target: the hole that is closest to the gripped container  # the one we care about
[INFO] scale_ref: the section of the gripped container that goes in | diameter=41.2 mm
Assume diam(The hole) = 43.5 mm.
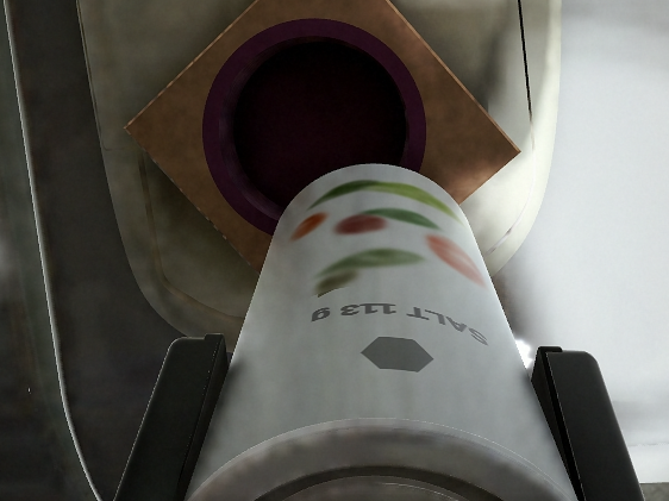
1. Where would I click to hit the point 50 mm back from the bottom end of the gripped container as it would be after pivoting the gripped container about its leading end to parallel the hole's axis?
(370, 342)
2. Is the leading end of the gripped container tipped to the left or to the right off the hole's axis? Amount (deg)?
left, 1 degree
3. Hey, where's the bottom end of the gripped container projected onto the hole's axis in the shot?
(303, 139)
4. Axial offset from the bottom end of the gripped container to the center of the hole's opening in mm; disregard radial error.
Unclear when looking along the axis: probably 20 to 39 mm. A look from the side would help.
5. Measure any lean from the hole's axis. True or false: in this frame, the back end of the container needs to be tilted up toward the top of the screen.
True
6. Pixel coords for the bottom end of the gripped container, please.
(372, 262)
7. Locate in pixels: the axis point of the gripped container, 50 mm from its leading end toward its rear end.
(375, 400)
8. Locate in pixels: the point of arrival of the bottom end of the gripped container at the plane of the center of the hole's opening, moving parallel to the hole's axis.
(373, 241)
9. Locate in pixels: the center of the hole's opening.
(313, 133)
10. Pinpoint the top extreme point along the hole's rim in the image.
(312, 35)
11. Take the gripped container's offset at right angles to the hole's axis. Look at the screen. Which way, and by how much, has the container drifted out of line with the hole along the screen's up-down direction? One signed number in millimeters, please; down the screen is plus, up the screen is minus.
+24.7 mm
